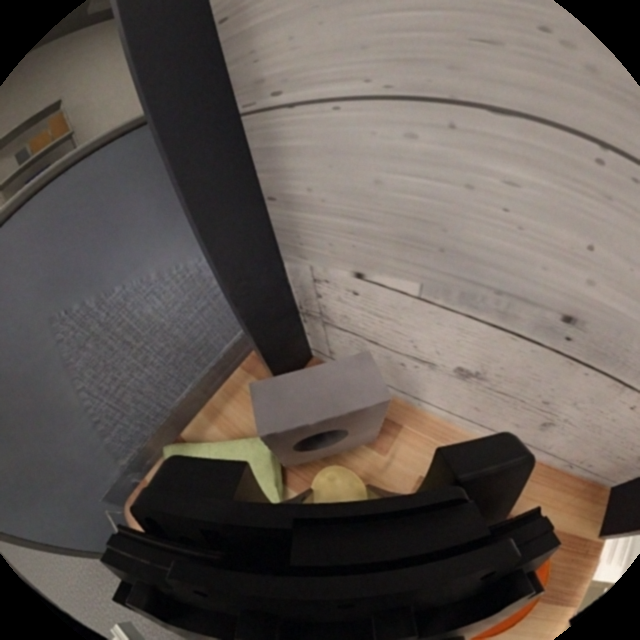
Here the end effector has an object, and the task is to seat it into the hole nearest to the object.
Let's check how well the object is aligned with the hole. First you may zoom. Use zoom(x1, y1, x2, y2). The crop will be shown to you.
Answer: zoom(250, 390, 380, 520)
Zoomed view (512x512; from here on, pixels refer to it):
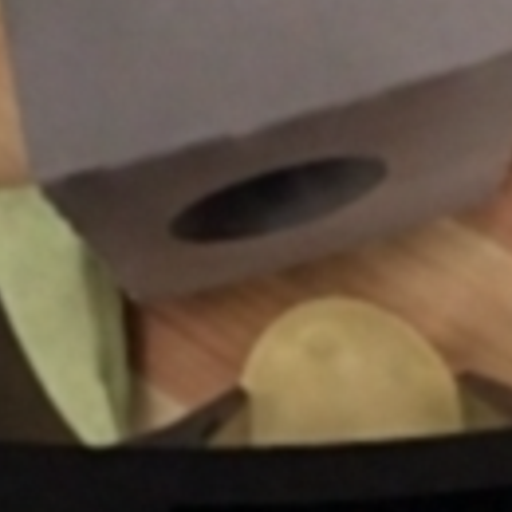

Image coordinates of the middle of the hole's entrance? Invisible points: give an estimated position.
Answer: [279, 203]

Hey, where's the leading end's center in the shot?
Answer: [309, 301]

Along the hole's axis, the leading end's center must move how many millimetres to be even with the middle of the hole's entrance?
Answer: 17.5 mm

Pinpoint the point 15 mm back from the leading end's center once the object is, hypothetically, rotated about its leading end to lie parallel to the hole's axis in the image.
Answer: [339, 393]

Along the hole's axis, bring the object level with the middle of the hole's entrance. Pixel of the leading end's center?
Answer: [276, 198]

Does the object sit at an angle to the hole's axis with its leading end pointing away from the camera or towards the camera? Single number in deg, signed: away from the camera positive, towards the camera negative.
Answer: -6

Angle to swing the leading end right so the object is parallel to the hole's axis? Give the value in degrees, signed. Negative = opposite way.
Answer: 0
